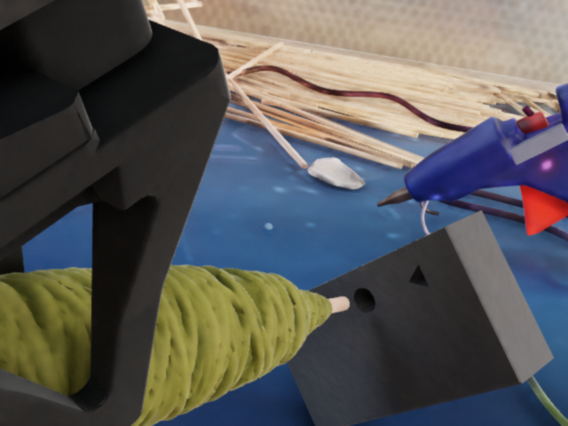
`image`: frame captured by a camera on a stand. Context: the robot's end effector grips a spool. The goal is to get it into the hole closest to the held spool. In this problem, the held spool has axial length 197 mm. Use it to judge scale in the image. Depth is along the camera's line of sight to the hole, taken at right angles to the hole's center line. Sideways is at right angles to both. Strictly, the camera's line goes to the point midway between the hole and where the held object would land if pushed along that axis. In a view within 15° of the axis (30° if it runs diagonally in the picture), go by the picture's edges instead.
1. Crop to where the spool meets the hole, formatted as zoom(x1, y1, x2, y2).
zoom(260, 230, 410, 380)
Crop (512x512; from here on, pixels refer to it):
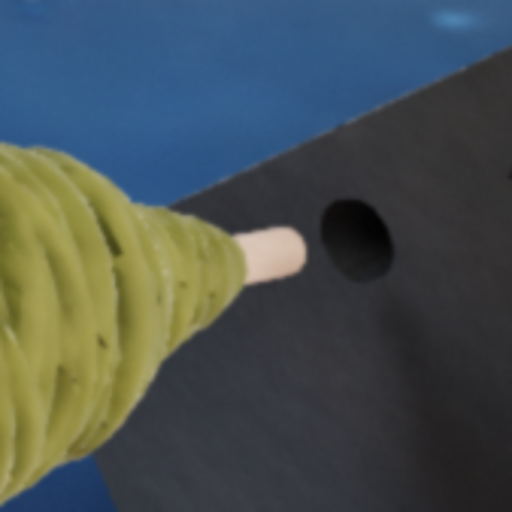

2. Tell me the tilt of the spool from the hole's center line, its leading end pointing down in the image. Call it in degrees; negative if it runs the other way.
9

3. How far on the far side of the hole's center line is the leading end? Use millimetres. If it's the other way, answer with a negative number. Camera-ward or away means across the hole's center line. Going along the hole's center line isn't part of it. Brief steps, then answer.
Leading end at [289, 250], hole at [356, 240]
Gap along the axis ≈ 10.6 mm
Pushed straight in, it lands at [363, 213]
Its miss has a component of 18.1 px towards the camera
Scale that way ≈ 7.91 px/mm
Offset = 18.1 / 7.91 = 2.3 mm
Final answer: -2.3

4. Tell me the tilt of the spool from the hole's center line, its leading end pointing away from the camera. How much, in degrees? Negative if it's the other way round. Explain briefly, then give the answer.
If it were straight, the spool would be seen about 45° from end-on
It's seen about 36° from end-on
Its back end leans 45 - 36 = 9° towards the camera, so its leading end points away from the camera
Final answer: 9

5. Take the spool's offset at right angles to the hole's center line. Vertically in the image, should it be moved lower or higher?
Lower

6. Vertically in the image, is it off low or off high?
High
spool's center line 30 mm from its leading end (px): [71, 294]
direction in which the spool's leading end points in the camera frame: [0.64, -0.03, 0.77]
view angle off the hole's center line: 44 degrees
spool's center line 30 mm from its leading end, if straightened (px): [51, 367]
